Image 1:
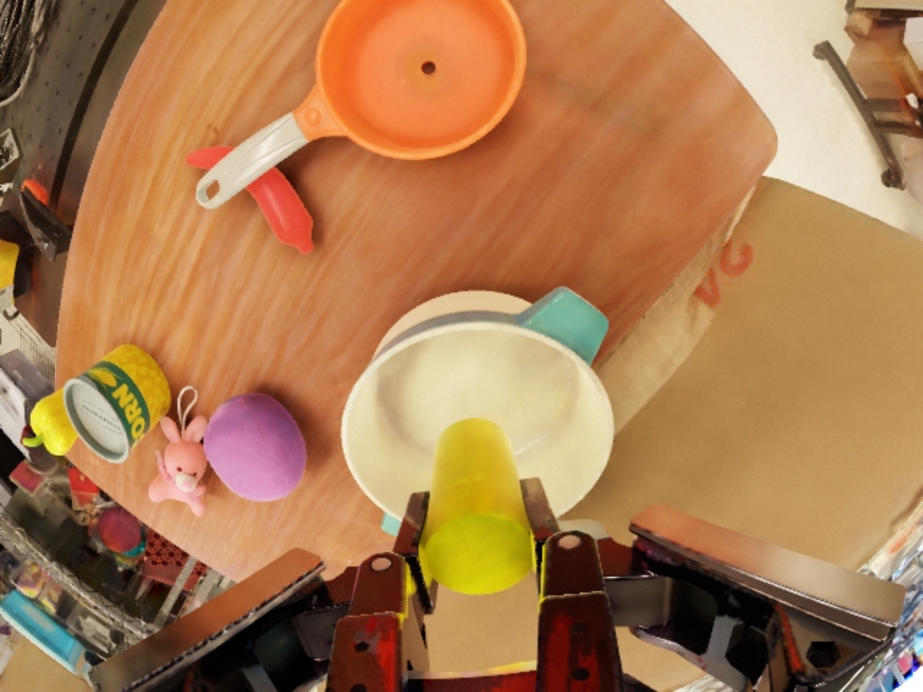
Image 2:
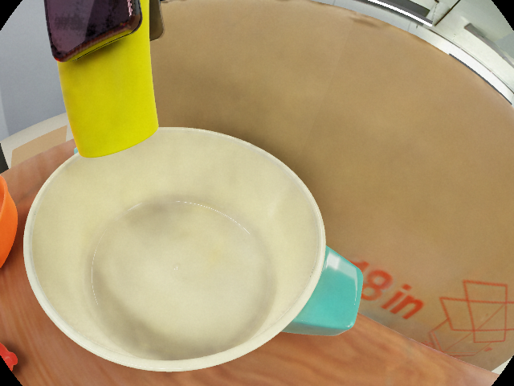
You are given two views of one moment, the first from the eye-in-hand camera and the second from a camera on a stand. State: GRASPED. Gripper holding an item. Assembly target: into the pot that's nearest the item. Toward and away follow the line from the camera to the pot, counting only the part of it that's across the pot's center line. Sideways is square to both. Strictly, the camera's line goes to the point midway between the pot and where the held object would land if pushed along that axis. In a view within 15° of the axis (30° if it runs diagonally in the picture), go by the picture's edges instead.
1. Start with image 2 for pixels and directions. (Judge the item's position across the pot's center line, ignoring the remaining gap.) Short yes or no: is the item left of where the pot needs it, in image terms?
Yes
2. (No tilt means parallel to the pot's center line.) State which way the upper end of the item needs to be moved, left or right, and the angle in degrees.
Right, 9.6 degrees
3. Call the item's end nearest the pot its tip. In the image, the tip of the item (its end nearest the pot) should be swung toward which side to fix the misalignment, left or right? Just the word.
left
